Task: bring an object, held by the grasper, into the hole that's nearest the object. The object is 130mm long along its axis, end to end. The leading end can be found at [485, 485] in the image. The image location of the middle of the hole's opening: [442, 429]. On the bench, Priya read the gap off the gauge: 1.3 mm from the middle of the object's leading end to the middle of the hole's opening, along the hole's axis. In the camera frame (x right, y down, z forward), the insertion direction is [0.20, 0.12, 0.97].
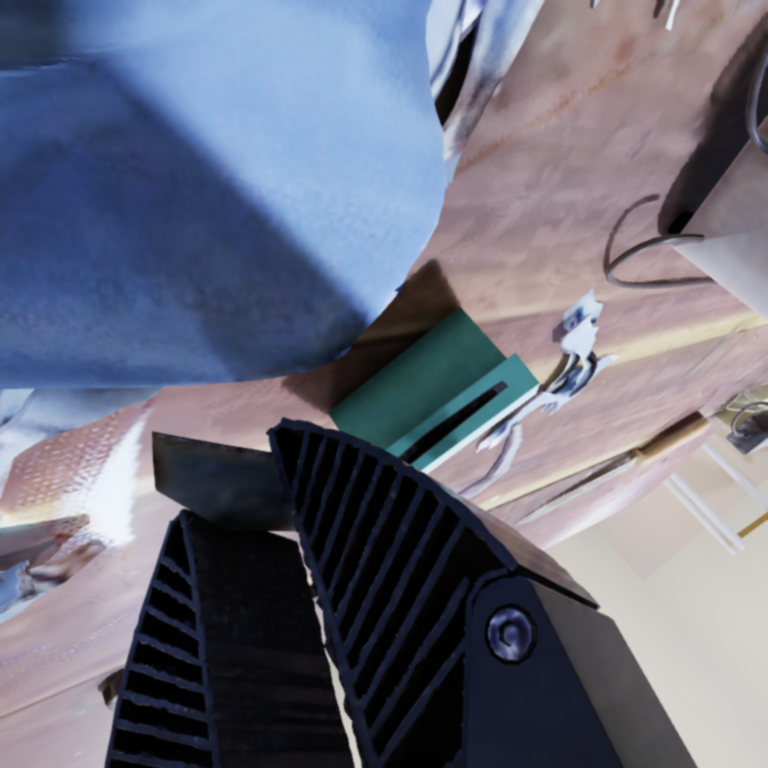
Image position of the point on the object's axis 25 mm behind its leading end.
[454, 483]
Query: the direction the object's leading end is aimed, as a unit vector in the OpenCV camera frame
[0.49, 0.17, 0.86]
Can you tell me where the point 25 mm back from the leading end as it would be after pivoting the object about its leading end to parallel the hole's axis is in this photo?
[481, 489]
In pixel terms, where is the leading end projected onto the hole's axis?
[441, 429]
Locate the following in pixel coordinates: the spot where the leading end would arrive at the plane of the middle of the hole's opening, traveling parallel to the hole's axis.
[485, 485]
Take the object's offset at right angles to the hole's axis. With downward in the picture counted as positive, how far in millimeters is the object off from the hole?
+17.6 mm
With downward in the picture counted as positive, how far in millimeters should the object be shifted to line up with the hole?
-17.6 mm
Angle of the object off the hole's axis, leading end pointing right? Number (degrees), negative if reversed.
17
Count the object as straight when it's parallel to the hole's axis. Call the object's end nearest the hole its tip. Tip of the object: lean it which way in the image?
Left
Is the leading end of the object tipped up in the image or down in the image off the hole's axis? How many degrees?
Down, 4 degrees
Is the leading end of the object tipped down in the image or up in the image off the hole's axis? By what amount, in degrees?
Down, 4 degrees
